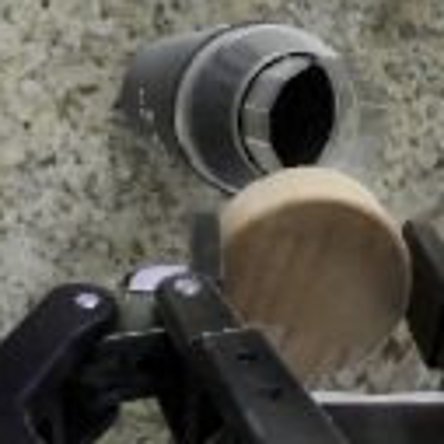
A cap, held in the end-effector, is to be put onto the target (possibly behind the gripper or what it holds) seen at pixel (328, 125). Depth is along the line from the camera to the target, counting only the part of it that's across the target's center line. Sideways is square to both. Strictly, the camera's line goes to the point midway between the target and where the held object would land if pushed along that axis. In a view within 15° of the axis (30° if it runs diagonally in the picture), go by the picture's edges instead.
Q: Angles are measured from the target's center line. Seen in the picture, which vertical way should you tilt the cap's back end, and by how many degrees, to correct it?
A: Up, 12°
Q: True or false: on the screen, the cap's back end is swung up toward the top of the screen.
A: False
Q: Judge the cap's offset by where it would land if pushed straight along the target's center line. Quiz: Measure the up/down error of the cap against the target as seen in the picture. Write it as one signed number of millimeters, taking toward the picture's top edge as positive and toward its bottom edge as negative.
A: -36.9 mm
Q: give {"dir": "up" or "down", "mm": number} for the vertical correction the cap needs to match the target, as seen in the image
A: {"dir": "up", "mm": 36.9}
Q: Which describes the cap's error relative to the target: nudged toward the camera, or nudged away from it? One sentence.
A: It's nudged toward the camera.
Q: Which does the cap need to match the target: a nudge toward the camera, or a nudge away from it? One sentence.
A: It needs a nudge away from the camera.
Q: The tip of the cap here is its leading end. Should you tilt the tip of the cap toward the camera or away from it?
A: toward
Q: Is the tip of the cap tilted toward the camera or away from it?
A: away
